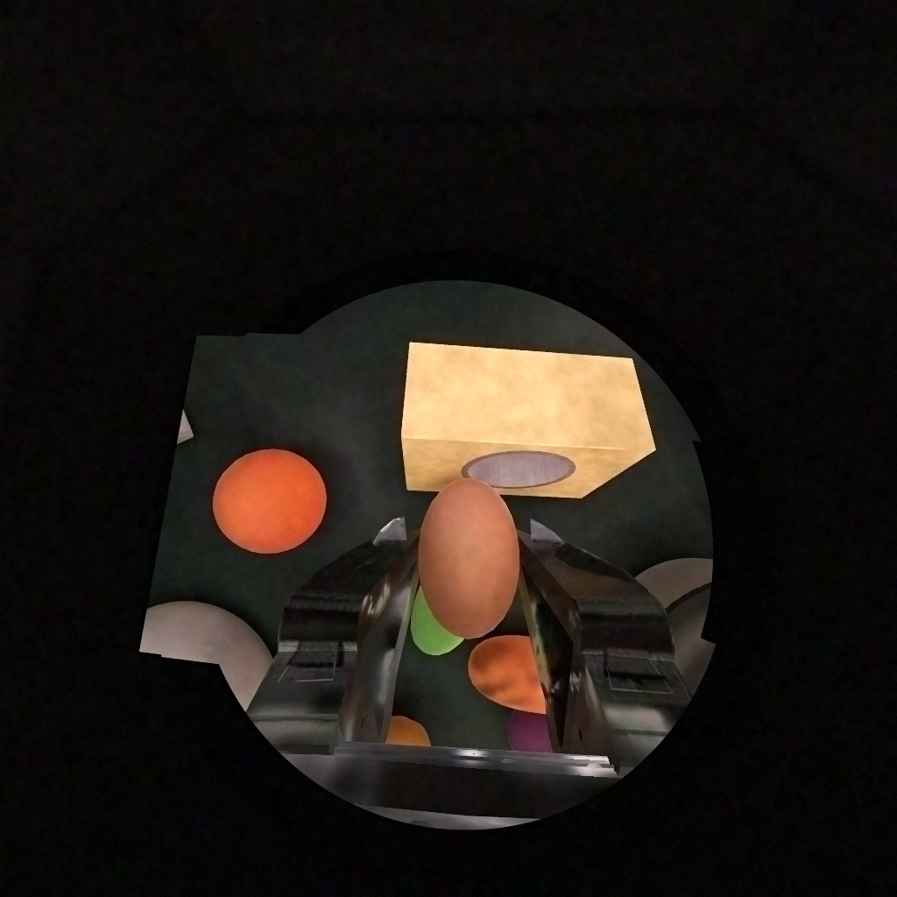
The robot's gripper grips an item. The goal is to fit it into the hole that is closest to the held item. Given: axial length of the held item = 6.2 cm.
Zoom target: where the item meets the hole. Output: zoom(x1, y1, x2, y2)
zoom(320, 310, 670, 660)
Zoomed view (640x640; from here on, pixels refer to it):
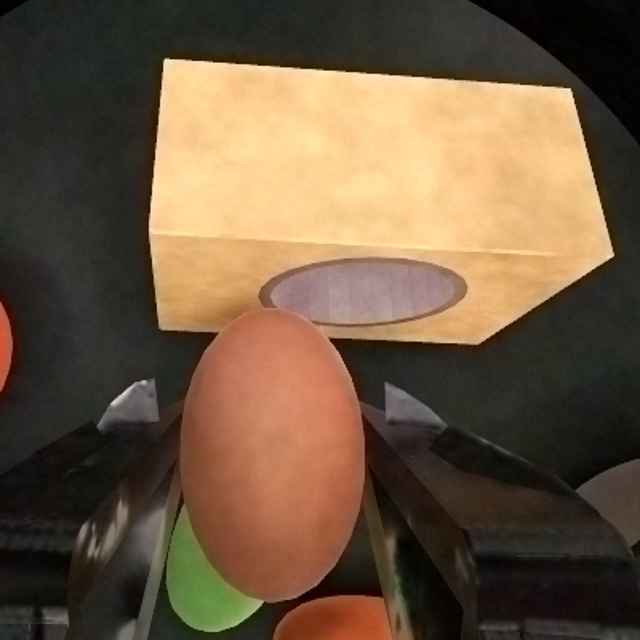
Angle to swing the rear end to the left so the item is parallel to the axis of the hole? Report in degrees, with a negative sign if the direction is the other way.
0.6
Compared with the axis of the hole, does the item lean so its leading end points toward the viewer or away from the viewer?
Away
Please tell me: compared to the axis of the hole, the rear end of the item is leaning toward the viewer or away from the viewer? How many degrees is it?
Toward, 6.3 degrees
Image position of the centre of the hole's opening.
(360, 297)
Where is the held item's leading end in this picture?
(271, 312)
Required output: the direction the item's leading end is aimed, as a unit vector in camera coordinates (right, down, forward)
[0.03, -0.86, 0.52]
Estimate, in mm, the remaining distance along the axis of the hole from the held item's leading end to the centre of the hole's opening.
4 mm
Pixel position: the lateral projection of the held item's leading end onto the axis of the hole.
(361, 311)
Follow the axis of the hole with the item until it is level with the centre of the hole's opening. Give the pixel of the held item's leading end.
(271, 298)
